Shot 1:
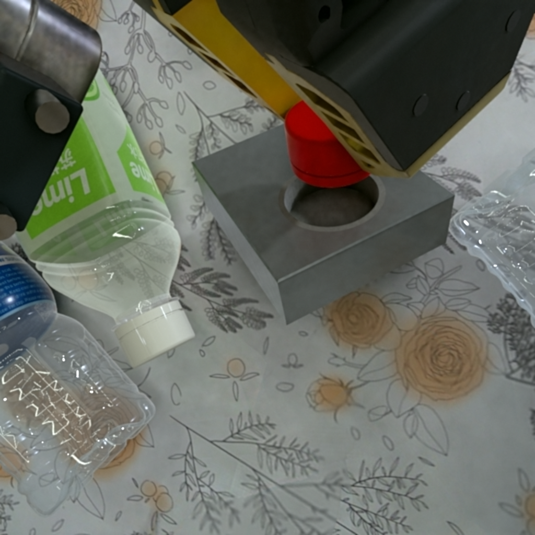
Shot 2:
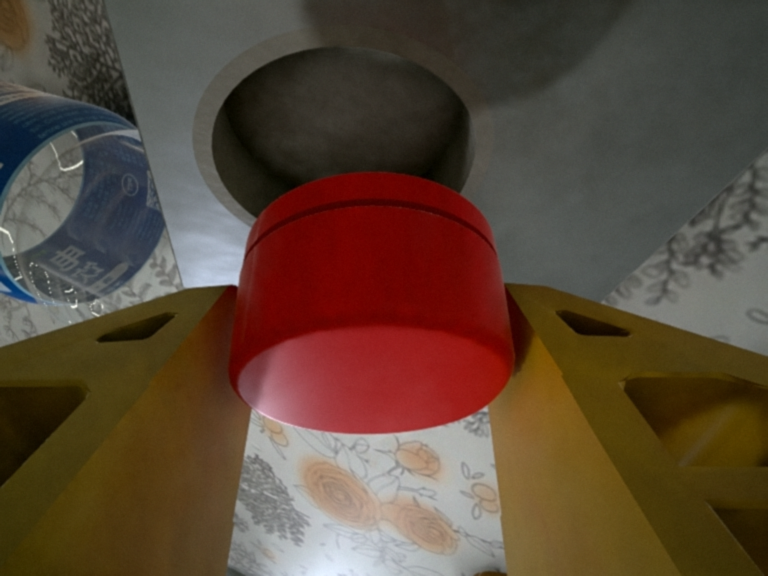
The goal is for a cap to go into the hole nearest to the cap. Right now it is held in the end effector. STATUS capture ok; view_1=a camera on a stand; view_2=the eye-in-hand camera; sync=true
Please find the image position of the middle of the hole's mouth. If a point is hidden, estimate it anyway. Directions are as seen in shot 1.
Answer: [330, 194]

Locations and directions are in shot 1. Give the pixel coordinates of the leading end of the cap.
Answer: [335, 158]

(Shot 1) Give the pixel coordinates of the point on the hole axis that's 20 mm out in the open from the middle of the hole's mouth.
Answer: [327, 144]

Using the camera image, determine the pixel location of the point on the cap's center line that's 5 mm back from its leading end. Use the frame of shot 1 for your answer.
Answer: [334, 145]

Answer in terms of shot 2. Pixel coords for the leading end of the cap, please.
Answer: [371, 262]

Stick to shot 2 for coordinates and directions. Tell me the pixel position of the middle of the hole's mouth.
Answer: [347, 167]

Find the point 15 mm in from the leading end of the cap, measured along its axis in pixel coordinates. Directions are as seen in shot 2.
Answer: [373, 376]

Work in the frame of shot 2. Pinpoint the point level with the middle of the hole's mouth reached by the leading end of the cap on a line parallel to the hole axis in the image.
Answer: [369, 196]

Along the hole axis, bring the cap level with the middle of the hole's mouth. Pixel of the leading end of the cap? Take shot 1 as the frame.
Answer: [336, 183]

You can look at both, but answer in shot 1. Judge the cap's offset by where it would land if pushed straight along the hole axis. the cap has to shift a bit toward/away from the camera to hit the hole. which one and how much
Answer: toward, 5 mm

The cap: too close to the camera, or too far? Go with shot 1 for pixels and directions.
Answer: Too far

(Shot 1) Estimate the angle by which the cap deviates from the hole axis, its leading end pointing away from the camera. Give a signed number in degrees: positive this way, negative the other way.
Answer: 2

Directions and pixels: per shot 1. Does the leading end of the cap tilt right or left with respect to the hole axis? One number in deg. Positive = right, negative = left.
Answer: 1

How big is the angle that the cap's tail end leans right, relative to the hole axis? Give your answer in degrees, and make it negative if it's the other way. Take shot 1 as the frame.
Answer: -1

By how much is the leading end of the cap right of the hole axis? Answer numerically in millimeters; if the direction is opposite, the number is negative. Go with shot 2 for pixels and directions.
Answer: 3

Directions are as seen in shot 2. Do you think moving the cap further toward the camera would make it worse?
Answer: No

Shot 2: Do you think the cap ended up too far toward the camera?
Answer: No
